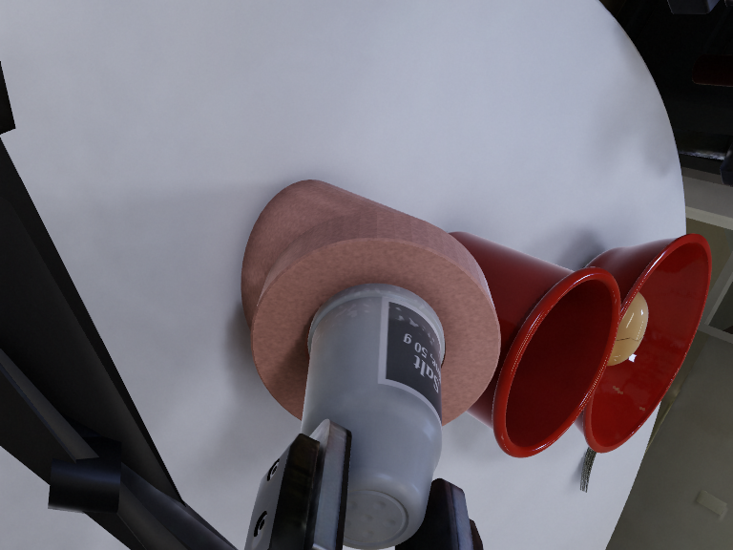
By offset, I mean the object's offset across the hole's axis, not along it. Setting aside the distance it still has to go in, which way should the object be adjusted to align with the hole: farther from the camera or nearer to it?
Farther

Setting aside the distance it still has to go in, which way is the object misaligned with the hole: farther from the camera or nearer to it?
Nearer

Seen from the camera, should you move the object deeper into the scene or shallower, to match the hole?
Deeper
